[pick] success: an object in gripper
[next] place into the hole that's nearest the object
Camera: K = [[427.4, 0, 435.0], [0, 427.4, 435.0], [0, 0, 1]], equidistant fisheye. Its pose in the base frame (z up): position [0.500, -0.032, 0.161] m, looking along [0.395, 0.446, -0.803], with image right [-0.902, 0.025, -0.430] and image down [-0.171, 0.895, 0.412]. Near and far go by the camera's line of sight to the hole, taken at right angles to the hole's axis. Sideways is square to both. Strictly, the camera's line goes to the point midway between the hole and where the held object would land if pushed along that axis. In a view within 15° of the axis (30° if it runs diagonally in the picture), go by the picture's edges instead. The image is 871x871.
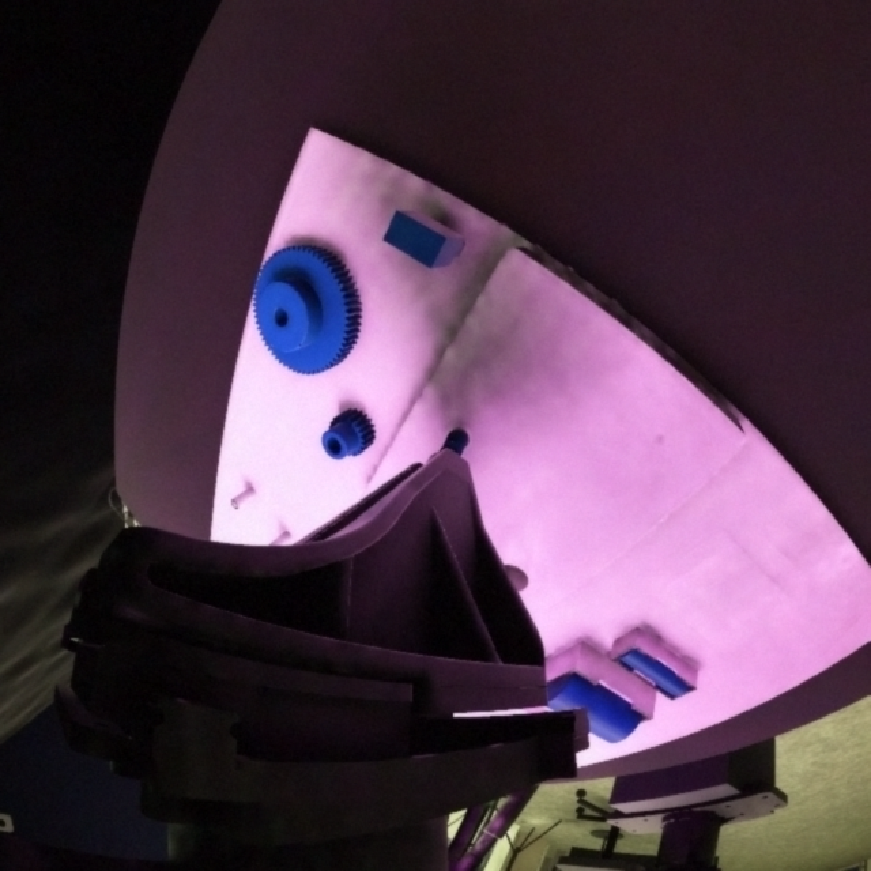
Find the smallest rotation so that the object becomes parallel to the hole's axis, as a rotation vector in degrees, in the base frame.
[4, 9, 0]

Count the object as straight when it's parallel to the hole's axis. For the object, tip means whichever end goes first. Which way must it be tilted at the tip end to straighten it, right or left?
right

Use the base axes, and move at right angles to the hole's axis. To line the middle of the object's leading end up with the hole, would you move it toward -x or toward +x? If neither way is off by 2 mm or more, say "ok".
ok

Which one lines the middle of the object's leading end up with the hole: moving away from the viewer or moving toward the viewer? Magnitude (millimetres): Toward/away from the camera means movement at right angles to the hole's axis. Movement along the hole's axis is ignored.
0 mm

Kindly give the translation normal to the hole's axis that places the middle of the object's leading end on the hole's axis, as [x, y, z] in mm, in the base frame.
[0.0, 0.2, 0.0]

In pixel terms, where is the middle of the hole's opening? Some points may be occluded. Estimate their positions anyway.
[458, 438]

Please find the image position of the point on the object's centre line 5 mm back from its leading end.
[454, 444]

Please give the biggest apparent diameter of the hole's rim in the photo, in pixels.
22 px

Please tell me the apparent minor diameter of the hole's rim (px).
18 px

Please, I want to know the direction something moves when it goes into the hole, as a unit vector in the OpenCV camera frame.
[0.43, -0.41, 0.80]

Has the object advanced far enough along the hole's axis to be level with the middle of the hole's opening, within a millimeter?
Yes

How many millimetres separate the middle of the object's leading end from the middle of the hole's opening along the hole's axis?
1 mm

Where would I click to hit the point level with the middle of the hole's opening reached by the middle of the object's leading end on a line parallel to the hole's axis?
[458, 437]
